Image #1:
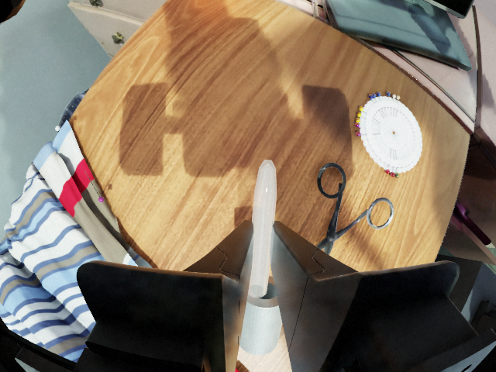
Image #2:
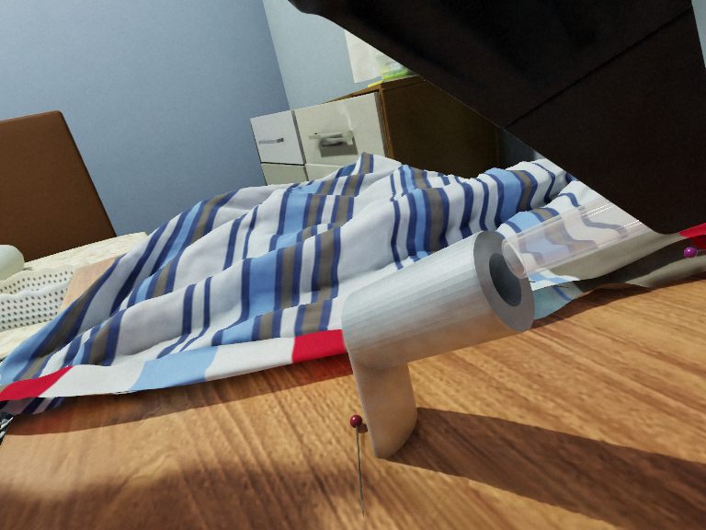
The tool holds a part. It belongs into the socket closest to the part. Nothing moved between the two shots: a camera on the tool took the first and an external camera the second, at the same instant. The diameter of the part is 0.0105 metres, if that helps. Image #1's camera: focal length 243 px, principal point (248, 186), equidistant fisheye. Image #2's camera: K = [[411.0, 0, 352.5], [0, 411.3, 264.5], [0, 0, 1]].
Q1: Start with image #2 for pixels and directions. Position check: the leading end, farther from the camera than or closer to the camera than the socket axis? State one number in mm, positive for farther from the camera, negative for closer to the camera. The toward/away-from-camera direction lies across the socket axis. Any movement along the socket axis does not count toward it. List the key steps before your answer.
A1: Image #2: leading end at (514, 258), socket at (505, 279)
Image #1: leading end at (256, 290), socket at (264, 290)
Let g be the gap along the axis, d the offset away from image #2's camera, and s the offset downward in image #2
s ≈ -4.0 mm
In image #2 it looks 3.7 mm out along the axis: 0.91 g + 0.42 d + 0.01 s = 3.7
In image #1 it looks -4.3 mm across the axis (right is positive): -0.99 d + 0.15 s = -4.3
Solving: g = 2.4 mm, d = 3.7 mm
Answer: 3.7
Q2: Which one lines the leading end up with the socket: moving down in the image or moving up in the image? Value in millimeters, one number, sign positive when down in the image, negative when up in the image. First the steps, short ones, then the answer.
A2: Leading end at (514, 258), socket at (505, 279)
Gap along the axis ≈ 2.3 mm
Pushed straight in, it lands at (505, 261)
Its miss has a component of 16.5 px up in the image
Scale that way ≈ 4.15 px/mm
Offset = 16.5 / 4.15 = 4.0 mm
Answer: 4.0
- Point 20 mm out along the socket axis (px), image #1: (268, 261)
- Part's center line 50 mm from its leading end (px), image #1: (264, 202)
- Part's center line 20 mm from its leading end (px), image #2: (600, 223)
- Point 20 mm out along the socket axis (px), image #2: (592, 247)
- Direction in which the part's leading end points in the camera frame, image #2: [-0.65, 0.36, 0.67]
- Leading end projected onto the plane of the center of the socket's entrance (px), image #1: (256, 293)
